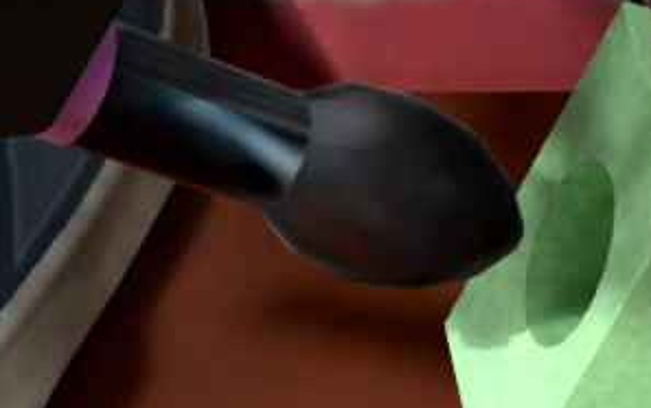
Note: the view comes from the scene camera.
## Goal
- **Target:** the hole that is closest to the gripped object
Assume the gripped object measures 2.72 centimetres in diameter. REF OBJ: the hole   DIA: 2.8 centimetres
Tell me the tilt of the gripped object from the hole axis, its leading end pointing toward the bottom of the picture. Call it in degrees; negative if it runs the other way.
+4

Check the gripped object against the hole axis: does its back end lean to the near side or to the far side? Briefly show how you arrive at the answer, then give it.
If it were straight, the gripped object would be seen about 68° from end-on
It's seen about 59° from end-on
Its back end leans 68 - 59 = 9° to the near side, so its leading end points to the far side
Answer: Near side
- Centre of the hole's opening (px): [568, 253]
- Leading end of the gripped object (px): [512, 235]
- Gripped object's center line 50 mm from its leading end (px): [211, 126]
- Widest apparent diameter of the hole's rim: 194 px
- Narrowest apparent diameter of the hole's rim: 76 px
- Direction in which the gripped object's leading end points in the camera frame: [0.84, 0.28, 0.47]
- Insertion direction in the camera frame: [0.91, 0.24, 0.33]
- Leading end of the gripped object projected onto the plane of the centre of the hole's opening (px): [568, 250]
